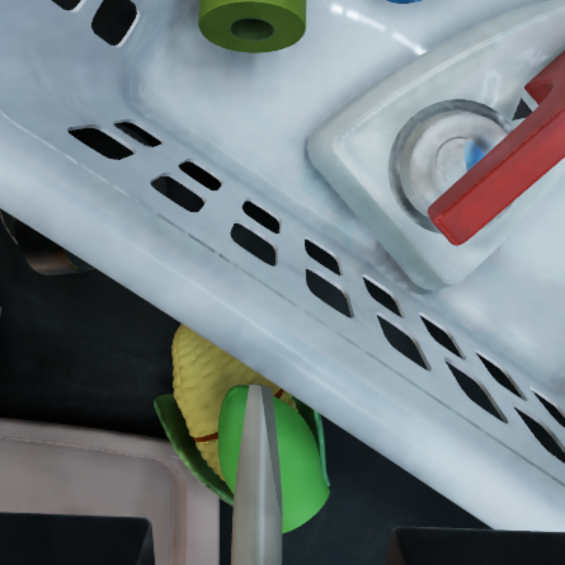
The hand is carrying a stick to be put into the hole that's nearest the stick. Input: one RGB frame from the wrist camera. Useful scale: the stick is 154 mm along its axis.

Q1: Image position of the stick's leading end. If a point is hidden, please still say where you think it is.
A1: (261, 385)
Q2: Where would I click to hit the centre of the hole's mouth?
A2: (252, 29)
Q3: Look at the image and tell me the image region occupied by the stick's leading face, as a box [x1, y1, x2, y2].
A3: [248, 383, 272, 387]
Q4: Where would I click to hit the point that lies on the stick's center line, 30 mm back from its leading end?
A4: (257, 510)
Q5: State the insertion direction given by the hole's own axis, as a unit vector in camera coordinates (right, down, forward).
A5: [0.03, -0.98, 0.17]
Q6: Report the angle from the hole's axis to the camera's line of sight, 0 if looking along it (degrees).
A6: 63 degrees
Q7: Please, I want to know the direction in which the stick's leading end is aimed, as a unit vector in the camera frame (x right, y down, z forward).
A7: [0.03, -0.92, 0.38]
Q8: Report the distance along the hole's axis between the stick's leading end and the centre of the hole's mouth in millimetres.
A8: 103.9 mm
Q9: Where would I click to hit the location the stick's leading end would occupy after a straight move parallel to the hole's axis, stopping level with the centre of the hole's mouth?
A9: (270, 30)
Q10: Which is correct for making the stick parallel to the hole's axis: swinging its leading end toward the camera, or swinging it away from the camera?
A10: toward
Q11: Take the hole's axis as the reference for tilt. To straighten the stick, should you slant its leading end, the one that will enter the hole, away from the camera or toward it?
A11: toward
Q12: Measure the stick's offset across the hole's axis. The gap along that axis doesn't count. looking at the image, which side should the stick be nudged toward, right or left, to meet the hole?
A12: left
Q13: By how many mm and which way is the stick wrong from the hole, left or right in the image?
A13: 5.6 mm right
